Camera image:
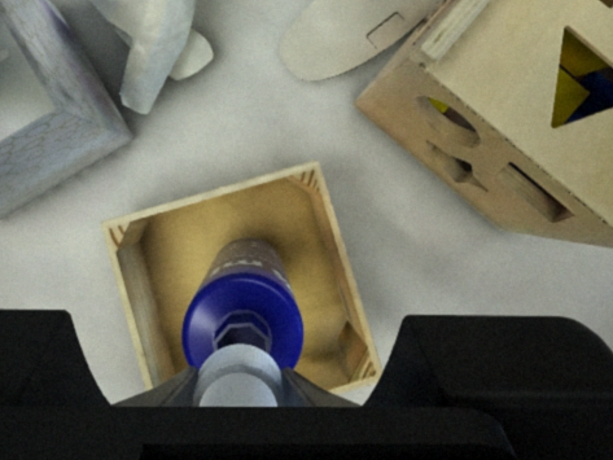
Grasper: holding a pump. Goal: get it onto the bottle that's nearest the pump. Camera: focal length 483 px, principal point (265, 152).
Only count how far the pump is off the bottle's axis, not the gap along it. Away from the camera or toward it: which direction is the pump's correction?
Toward the camera.

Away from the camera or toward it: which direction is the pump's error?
Away from the camera.

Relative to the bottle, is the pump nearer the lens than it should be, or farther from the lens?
Farther
